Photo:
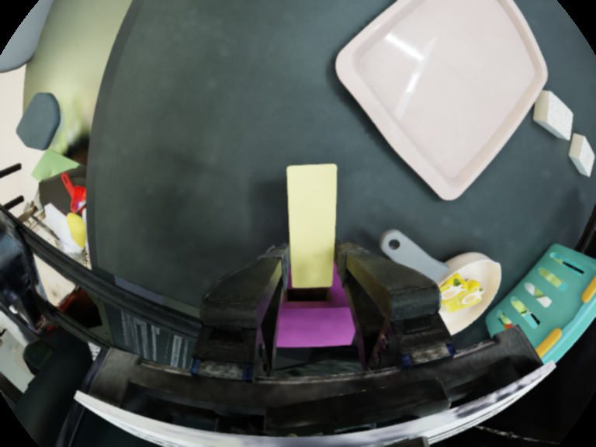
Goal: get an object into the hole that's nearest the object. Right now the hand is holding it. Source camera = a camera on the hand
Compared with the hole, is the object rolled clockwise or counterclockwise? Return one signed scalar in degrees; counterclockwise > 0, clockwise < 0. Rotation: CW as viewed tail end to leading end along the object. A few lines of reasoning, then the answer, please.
Across its leading end, its midline runs from (292, 284) to (331, 283)
Matched to the hole, that would run from (292, 284) to (331, 282)
So it's rolled about 2° clockwise
So: -2
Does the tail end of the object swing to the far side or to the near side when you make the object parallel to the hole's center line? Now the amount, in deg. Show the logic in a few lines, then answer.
If it were straight, the object would be seen about 50° from end-on
It's seen about 56° from end-on
Its tail end leans 56 - 50 = 6° to the far side, so its leading end points to the near side
So: Near side, 6°
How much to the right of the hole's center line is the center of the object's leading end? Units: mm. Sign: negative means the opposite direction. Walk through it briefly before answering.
Leading end at (311, 283), hole at (307, 295)
Gap along the axis ≈ 8.7 mm
Pushed straight in, it lands at (311, 293)
Its miss has a component of 2.9 px right
Scale that way ≈ 1.48 px/mm
Offset = 2.9 / 1.48 = 2.0 mm
So: +2.0
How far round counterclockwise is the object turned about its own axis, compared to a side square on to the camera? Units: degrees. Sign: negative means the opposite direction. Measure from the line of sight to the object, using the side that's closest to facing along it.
+3
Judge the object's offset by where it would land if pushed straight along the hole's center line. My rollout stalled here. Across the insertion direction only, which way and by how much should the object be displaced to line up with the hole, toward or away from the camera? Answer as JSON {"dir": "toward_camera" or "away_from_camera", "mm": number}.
{"dir": "toward_camera", "mm": 1.6}
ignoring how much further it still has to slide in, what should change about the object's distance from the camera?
make it closer
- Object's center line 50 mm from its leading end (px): (311, 210)
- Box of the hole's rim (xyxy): [287, 288, 329, 301]
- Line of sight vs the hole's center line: 47°
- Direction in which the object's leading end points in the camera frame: [0.03, 0.94, 0.34]
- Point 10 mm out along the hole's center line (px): (308, 283)
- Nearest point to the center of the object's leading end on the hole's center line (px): (308, 285)
